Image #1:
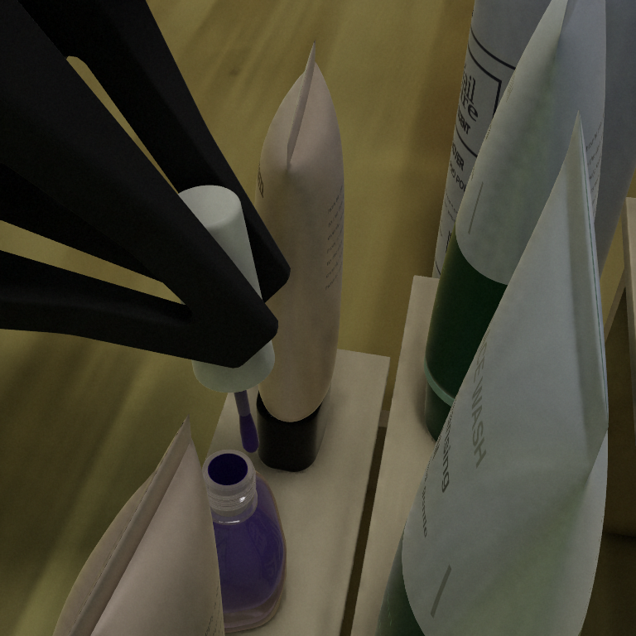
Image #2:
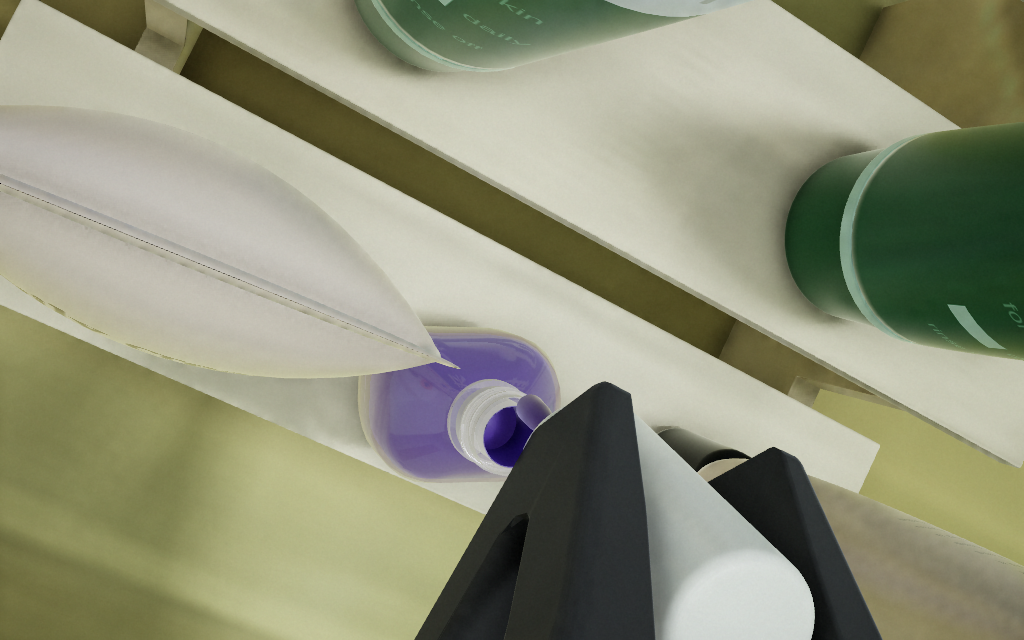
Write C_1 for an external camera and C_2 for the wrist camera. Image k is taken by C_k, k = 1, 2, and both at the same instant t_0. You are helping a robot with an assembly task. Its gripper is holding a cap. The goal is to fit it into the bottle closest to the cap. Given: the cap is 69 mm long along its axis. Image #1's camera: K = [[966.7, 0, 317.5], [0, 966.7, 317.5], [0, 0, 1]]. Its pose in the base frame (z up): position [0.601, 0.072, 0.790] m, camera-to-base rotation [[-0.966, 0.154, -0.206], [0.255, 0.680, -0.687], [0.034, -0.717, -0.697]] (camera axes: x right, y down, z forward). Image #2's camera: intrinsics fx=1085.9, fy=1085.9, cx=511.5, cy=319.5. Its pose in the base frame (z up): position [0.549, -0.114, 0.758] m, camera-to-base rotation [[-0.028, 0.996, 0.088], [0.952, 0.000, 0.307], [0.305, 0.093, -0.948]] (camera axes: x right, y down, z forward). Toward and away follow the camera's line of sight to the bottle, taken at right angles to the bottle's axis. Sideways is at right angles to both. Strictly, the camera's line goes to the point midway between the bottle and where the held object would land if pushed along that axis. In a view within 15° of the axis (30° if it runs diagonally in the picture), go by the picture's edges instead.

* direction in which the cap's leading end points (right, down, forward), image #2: [-0.25, -0.20, 0.95]
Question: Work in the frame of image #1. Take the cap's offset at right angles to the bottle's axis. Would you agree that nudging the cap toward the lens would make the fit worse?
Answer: No
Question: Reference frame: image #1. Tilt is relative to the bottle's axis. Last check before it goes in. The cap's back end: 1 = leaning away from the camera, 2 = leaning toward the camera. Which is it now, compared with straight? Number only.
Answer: 1
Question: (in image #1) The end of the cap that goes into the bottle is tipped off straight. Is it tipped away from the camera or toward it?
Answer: toward
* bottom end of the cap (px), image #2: [527, 405]
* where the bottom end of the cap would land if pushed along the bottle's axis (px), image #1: [252, 463]
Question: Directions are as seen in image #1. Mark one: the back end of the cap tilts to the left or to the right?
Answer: left
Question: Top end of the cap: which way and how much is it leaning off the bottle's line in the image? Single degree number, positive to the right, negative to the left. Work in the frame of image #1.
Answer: -6.7°
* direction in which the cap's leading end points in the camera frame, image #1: [0.09, 0.73, 0.67]
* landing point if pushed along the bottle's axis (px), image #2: [514, 398]
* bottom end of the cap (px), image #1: [251, 448]
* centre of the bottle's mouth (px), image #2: [513, 437]
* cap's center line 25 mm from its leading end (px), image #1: [236, 372]
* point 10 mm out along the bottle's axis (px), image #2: [535, 451]
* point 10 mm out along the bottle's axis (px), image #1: [226, 441]
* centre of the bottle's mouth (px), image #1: [227, 468]
